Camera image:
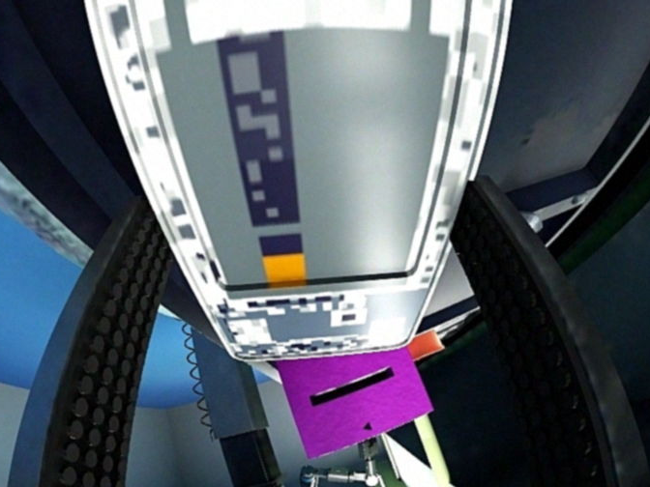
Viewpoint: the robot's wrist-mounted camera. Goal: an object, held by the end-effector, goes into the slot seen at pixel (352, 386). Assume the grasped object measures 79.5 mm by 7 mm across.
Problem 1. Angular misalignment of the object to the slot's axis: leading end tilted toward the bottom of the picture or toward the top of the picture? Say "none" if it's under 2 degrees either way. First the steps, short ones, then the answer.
Leading end at [321, 350]
50 mm back along its center line: [318, 277]
If it were straight, that would be at [317, 314]
The difference has a component of 38.7 px toward the top of the picture
At about 3.08 px/mm, that's 38.7 / 3.08 = 12.6 mm
Its back end leans asin(12.6 / 50) = 15° that way, so its leading end points toward the bottom of the picture
So: Down
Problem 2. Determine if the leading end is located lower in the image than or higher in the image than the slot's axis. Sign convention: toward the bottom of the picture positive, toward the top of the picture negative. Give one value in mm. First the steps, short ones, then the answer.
Leading end at [321, 350], slot at [352, 386]
Gap along the axis ≈ 157.6 mm
Pushed straight in, it lands at [325, 384]
Its miss has a component of 2.8 px toward the top of the picture
Scale that way ≈ 1.04 px/mm
Offset = 2.8 / 1.04 = 2.7 mm
So: -2.7
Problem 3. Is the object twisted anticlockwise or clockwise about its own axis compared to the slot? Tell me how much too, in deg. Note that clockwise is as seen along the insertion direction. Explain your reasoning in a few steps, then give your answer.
Across its leading end, its midline runs from [241, 355] to [399, 342]
Matched to the slot, that would run from [243, 373] to [393, 325]
So it's rolled about 14° clockwise
So: Clockwise, 14 degrees
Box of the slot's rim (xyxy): [308, 365, 394, 406]
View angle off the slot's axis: 7 degrees
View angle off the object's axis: 27 degrees
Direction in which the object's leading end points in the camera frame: [0.04, 0.64, 0.76]
